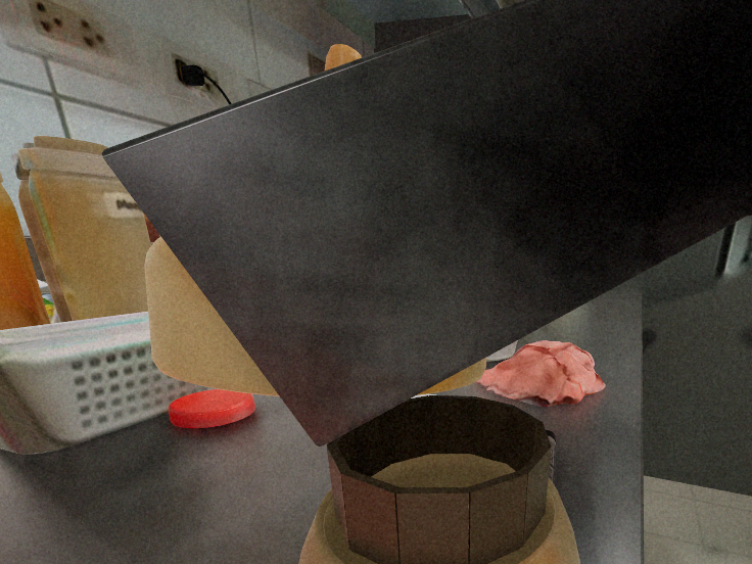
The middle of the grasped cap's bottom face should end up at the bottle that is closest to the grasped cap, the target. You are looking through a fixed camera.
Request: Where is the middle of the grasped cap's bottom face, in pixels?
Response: (343, 366)
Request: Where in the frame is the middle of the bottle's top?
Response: (444, 432)
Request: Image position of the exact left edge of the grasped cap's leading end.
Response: (172, 358)
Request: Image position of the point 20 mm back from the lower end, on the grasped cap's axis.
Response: (344, 224)
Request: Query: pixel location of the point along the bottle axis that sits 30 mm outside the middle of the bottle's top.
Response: (442, 246)
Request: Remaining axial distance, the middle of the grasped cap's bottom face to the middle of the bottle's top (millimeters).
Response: 12.3 mm
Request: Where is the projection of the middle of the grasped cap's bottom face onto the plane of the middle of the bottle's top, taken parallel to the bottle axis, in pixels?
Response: (350, 439)
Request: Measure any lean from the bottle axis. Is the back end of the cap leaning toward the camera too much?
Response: No
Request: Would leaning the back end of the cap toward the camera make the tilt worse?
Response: No
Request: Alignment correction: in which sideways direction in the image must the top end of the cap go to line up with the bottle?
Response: Left
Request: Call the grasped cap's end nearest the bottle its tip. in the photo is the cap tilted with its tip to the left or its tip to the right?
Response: left
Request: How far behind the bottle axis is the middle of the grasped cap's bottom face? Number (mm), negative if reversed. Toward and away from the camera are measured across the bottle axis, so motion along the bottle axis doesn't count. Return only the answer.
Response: 0.0
